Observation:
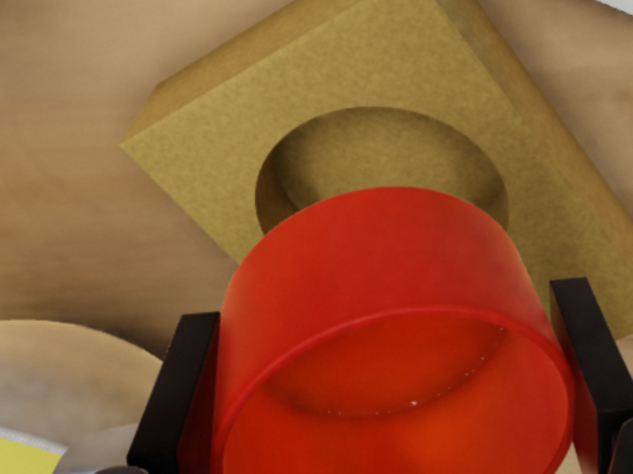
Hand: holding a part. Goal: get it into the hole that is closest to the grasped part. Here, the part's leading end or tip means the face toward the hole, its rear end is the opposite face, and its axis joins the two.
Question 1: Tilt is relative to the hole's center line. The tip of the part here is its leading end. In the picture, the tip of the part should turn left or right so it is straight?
right

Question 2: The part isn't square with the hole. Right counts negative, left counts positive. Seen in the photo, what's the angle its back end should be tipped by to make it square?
14°

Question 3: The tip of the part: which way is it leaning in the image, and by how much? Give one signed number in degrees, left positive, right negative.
14°

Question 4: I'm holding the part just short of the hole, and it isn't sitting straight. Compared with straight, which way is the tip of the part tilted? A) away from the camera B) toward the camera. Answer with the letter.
A

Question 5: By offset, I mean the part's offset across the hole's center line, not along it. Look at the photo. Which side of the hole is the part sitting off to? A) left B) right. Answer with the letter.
B

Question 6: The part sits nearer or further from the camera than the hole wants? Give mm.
Nearer, 9 mm.

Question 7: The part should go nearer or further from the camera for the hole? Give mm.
Further, 9 mm.
